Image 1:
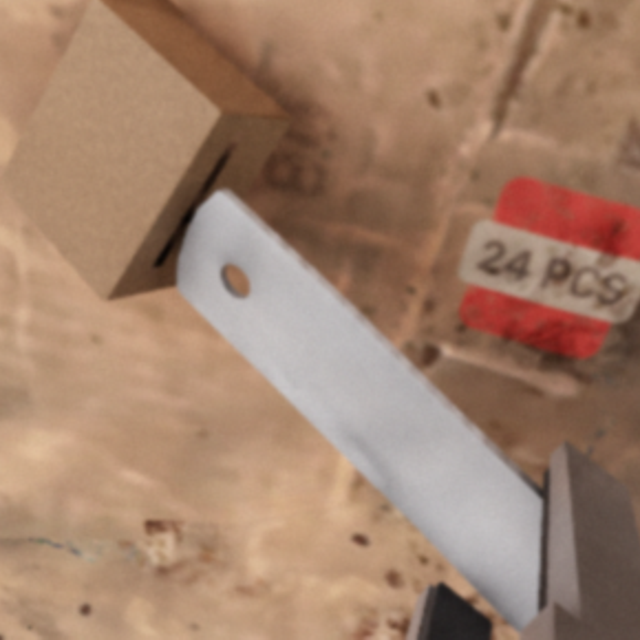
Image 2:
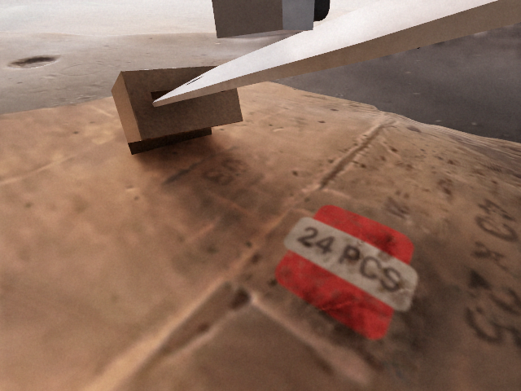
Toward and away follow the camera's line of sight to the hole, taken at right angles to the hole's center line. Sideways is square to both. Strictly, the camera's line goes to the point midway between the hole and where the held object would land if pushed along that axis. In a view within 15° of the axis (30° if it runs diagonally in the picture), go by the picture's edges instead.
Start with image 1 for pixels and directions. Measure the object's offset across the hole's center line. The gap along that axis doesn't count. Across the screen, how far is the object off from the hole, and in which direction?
3.9 mm to the left

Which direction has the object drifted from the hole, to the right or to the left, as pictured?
It has drifted to the left.

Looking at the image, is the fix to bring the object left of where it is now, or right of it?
The fix is to bring it right.

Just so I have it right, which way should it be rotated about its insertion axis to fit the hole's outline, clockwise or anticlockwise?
Clockwise

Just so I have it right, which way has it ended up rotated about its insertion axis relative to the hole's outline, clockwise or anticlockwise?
Anticlockwise

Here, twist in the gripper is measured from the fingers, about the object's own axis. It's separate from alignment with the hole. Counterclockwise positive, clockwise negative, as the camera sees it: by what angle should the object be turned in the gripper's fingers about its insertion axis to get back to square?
-20°

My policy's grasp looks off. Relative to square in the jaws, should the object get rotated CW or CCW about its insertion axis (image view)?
CW

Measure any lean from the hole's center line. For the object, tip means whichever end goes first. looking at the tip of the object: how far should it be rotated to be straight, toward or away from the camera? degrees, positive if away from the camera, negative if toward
+5°
